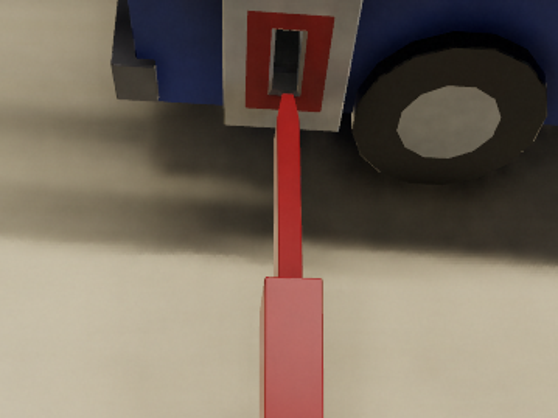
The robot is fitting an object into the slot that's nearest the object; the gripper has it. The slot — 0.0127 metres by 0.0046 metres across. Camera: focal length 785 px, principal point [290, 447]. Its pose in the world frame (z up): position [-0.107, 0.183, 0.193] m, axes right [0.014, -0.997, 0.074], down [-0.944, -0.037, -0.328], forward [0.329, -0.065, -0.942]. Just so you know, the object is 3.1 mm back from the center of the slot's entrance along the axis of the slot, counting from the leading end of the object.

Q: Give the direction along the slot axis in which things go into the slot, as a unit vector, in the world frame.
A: [1.00, 0.00, 0.01]
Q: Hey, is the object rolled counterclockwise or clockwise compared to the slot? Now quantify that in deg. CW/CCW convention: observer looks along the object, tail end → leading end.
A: 0°
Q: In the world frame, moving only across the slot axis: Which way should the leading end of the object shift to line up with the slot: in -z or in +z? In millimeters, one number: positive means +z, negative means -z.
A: 5
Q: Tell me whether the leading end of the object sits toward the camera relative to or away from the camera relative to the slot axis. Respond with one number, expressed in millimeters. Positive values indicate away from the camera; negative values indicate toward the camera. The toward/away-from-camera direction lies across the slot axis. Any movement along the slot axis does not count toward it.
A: 5
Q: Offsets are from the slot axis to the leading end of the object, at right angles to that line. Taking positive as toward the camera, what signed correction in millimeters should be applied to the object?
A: +5 mm
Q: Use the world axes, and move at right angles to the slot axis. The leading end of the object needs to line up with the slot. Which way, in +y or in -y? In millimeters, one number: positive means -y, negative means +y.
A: 0
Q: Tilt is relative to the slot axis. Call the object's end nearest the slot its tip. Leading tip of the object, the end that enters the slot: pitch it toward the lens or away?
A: Away
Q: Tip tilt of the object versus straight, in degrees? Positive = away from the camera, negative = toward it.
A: -11°
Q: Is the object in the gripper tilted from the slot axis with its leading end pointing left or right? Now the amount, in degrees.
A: 1° left
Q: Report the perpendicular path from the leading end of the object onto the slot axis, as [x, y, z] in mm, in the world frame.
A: [-0.1, 0.4, 5.4]
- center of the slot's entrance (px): [286, 64]
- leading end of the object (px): [286, 102]
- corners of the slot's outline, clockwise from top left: [274, 31], [305, 33], [297, 94], [270, 92]
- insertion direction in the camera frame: [0.01, -0.95, 0.32]
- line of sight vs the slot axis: 45°
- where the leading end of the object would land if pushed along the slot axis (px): [286, 88]
